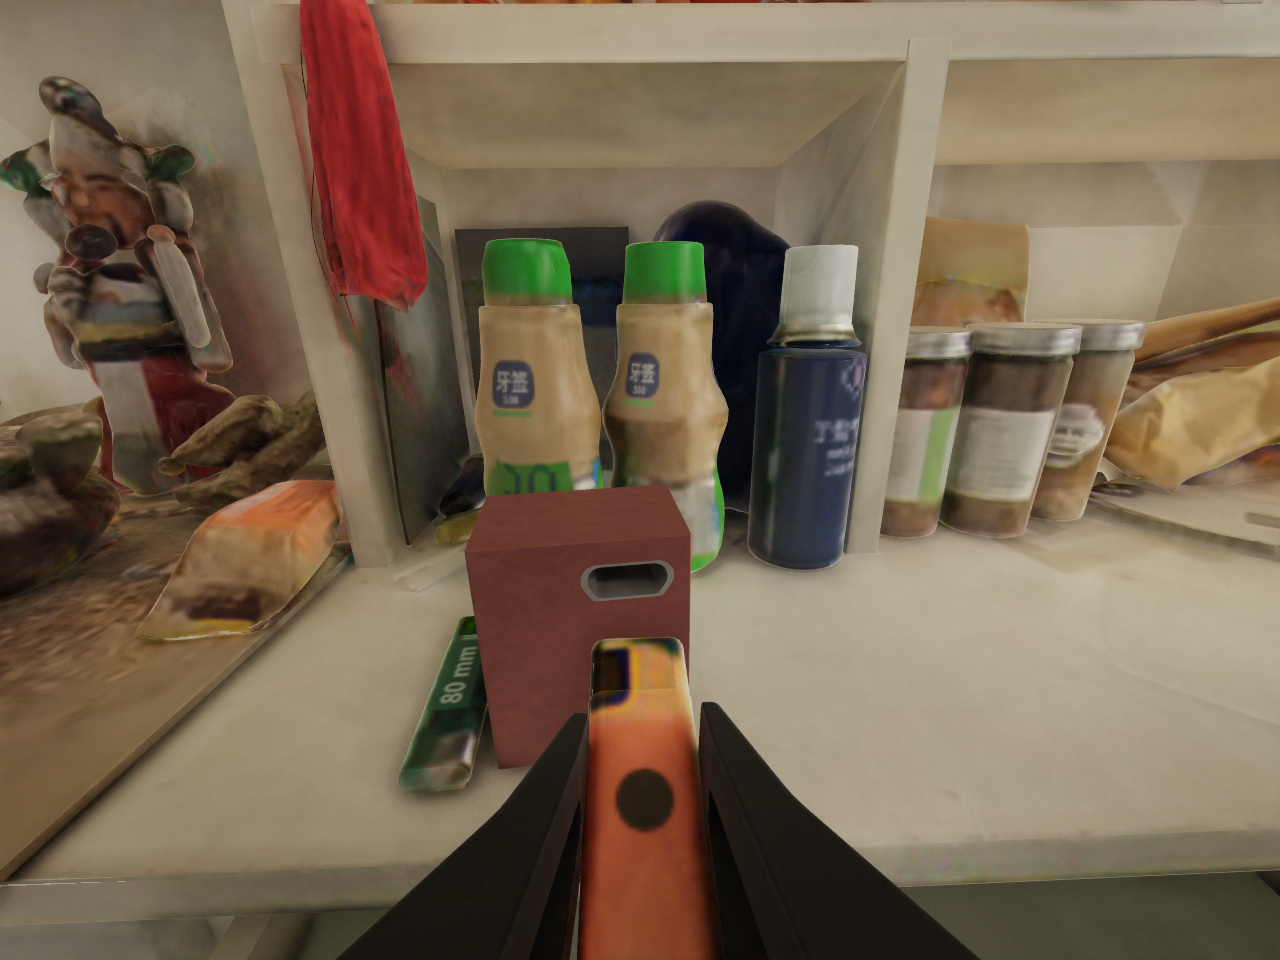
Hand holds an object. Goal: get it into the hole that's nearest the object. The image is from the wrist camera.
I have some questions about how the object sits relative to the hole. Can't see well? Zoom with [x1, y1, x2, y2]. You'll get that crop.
[350, 440, 870, 960]
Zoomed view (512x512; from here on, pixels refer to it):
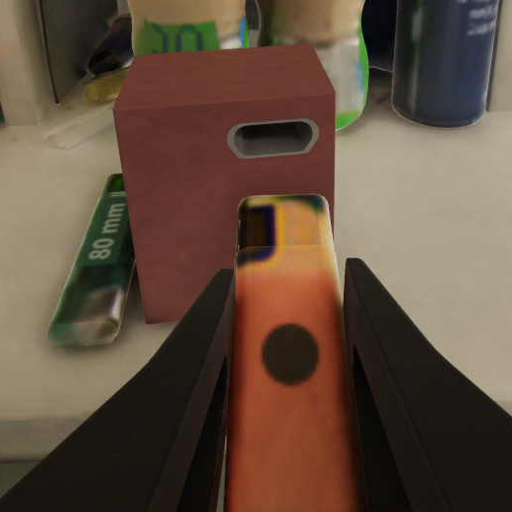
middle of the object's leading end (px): [283, 205]
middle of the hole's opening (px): [273, 138]
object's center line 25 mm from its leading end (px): [287, 304]
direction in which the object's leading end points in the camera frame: [-0.04, -0.56, 0.83]
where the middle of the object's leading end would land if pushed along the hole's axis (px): [272, 149]

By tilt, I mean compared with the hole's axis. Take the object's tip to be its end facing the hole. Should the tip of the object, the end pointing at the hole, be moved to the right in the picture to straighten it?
No

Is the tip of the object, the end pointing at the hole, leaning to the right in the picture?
Yes

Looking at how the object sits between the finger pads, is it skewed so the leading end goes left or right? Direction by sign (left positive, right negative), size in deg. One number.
3

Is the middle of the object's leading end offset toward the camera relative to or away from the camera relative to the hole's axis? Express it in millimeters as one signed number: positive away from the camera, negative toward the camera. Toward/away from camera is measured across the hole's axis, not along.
3.5

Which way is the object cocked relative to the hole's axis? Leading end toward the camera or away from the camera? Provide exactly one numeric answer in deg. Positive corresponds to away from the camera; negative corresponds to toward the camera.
-14

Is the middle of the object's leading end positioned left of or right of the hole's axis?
left

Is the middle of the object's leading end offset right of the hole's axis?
no
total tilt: 15°
